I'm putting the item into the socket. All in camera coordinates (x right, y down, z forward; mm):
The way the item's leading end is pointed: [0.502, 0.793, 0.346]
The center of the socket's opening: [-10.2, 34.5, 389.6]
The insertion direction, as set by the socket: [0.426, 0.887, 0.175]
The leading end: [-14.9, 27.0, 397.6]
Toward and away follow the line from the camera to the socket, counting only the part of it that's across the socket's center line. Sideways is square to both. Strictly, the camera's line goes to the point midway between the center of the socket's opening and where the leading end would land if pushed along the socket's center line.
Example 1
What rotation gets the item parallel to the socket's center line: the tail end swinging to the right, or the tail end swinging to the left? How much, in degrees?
right, 7°

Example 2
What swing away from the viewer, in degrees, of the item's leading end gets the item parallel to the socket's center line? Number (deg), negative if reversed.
-10

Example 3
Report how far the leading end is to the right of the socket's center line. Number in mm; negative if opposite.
-0.4

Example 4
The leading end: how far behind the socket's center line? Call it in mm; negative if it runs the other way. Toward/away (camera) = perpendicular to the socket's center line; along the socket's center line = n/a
9.5
